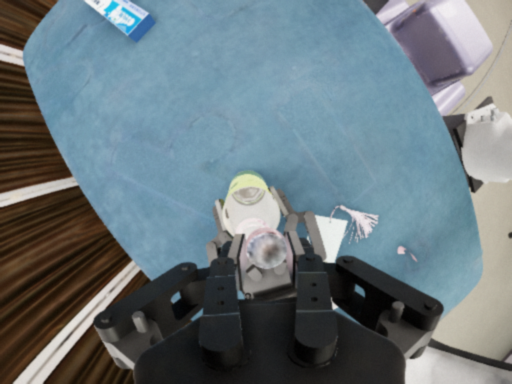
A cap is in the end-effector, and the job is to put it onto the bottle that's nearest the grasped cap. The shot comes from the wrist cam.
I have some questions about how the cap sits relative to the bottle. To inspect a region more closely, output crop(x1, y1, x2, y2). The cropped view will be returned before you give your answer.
crop(210, 200, 310, 300)
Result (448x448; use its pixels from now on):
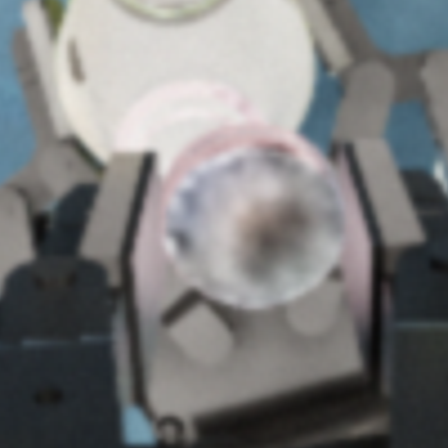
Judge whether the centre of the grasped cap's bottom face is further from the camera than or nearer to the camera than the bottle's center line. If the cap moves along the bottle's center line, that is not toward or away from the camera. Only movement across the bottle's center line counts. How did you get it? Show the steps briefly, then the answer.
Leading end at [250, 206], bottle at [196, 172]
Gap along the axis ≈ 30.1 mm
Pushed straight on, it lands at [244, 140]
Its miss has a component of 31.6 px nearer to the camera
Scale that way ≈ 5.06 px/mm
Offset = 31.6 / 5.06 = 6.2 mm
Final answer: Nearer
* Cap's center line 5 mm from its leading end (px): [250, 220]
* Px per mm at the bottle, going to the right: 5.4
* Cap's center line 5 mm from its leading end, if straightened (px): [251, 219]
